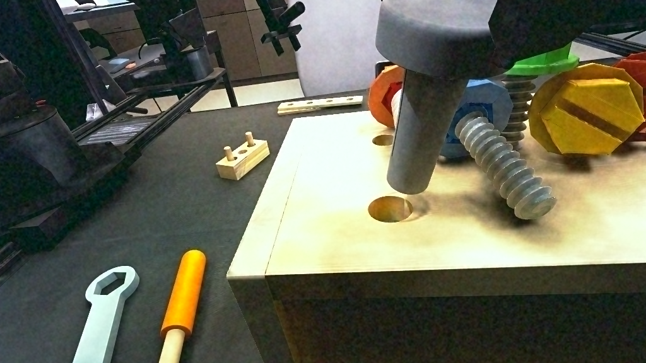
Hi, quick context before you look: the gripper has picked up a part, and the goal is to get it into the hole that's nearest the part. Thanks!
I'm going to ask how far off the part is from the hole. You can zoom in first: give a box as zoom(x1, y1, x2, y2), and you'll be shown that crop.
zoom(300, 30, 530, 260)
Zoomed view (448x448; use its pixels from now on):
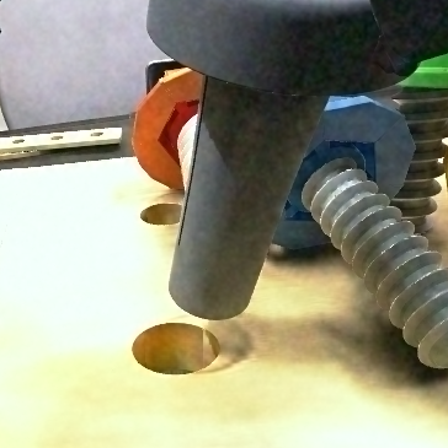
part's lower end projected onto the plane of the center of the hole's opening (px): (208, 336)
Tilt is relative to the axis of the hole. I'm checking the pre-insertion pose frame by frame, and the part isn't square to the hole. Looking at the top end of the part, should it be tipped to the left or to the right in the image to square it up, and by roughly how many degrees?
To the left, about 11°
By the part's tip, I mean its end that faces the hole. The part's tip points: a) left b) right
a
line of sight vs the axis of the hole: 52 degrees
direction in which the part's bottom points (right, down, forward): [-0.01, 0.71, 0.71]
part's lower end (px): (208, 291)
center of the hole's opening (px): (175, 347)
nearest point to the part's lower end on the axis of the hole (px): (173, 302)
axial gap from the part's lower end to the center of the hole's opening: 9.7 mm
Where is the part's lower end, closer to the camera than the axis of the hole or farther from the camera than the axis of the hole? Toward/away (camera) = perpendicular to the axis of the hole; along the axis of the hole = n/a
farther
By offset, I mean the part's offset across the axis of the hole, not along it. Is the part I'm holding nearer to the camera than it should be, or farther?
It's farther than it should be.
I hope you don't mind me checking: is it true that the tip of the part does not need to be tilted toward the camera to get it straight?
No
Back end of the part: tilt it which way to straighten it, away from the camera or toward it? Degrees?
Away from the camera, 11°
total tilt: 16 degrees
